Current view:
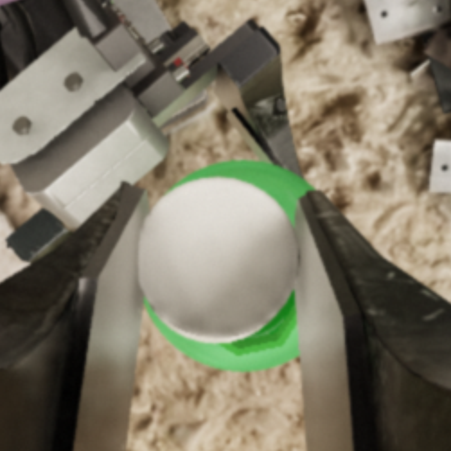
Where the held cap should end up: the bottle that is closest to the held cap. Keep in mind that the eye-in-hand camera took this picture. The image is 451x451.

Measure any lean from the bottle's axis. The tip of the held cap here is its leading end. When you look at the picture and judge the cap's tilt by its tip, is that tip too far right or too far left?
The tip is too far left.
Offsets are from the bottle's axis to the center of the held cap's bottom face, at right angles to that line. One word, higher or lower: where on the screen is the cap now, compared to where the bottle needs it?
higher
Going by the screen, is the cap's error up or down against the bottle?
The error is up on the screen.
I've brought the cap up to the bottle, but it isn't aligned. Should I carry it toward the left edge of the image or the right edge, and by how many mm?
The right edge, 7 mm
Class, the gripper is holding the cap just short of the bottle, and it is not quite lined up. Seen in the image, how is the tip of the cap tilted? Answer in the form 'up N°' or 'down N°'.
down 13°
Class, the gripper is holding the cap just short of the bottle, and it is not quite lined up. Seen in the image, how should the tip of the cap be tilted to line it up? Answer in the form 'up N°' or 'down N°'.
up 13°
